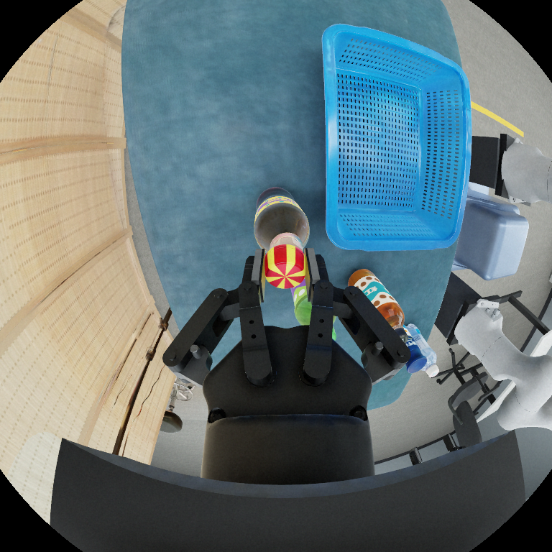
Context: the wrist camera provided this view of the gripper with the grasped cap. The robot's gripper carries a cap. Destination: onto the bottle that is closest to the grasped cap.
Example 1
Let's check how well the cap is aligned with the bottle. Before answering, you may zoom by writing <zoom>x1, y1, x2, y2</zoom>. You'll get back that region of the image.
<zoom>230, 210, 330, 310</zoom>
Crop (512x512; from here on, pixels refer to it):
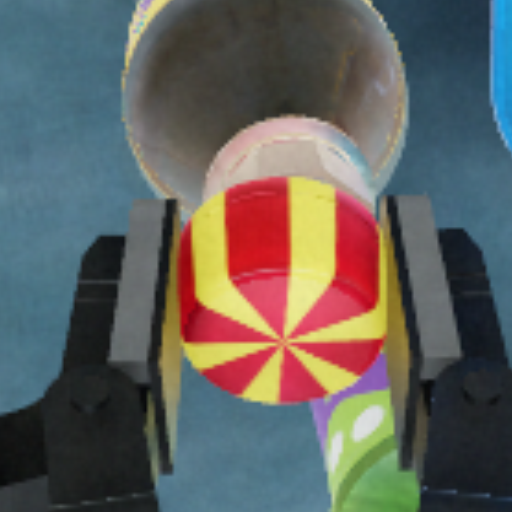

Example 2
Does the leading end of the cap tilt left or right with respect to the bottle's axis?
Right

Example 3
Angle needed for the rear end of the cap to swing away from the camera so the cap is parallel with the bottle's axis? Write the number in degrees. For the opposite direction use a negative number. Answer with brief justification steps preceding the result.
If it were straight, the cap would be seen about 25° from end-on
It's seen about 43° from end-on
Its rear end leans 43 - 25 = 18° away from the camera, so its leading end points toward the camera
So: -18

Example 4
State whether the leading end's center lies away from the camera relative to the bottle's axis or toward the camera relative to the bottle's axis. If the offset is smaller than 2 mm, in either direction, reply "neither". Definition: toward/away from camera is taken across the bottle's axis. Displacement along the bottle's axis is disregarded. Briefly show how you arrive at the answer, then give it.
Leading end at (281, 256), bottle at (301, 244)
Gap along the axis ≈ 9.3 mm
Pushed straight on, it lands at (276, 232)
Its miss has a component of 16.9 px toward the camera
Scale that way ≈ 5.69 px/mm
Offset = 16.9 / 5.69 = 3.0 mm
So: Toward

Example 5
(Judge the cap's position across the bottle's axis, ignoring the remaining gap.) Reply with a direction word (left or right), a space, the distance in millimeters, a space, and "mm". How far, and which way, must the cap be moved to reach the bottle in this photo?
right 3.4 mm

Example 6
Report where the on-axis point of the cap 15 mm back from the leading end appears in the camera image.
(283, 326)

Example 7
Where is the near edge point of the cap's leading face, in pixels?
(258, 177)

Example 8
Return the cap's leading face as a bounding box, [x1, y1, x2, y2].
[178, 175, 385, 328]

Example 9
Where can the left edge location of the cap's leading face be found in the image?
(180, 270)

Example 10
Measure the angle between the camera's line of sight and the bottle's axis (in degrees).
25 degrees

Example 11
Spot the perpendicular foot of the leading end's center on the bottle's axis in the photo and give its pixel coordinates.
(307, 268)

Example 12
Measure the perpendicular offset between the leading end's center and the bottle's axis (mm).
4.5 mm

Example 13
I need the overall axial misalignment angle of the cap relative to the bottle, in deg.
18 degrees
